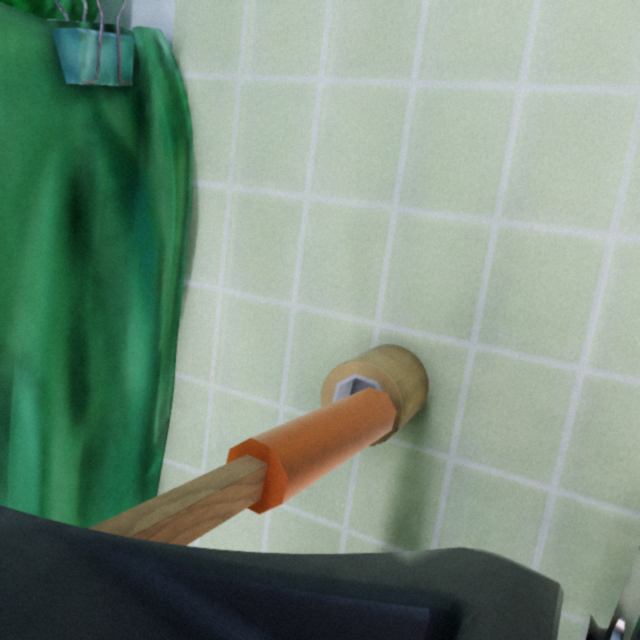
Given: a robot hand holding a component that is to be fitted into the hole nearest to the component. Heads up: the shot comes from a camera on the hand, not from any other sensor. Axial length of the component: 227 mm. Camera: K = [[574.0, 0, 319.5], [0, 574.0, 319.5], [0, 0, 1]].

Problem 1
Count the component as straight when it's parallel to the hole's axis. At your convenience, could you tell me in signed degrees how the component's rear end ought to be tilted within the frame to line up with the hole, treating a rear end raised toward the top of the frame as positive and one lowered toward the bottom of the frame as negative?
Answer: -5°
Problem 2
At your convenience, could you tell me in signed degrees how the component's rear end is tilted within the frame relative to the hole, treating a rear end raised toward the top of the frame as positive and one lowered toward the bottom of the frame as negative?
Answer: +5°
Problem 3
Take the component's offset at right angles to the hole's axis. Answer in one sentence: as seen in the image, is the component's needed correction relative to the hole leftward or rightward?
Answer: Its needed correction is leftward.
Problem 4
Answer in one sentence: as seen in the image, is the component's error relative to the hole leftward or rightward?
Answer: Its error is rightward.
